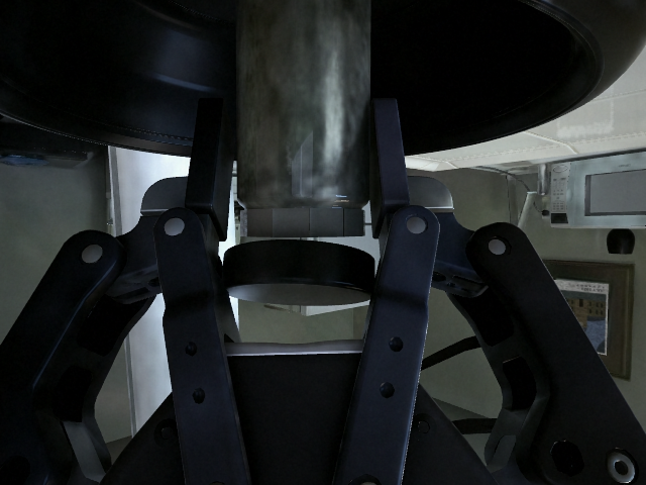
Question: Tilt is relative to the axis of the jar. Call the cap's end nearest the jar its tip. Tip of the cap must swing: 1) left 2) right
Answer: 1

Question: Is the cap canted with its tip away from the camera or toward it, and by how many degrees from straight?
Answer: Tip away from the camera, 18°

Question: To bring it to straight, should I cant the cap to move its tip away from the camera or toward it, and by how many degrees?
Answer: Tip toward the camera, 18°

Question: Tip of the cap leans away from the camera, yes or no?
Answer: Yes

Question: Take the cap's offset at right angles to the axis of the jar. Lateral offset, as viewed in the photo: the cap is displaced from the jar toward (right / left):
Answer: Left

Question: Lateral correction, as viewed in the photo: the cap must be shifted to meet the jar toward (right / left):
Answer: Right
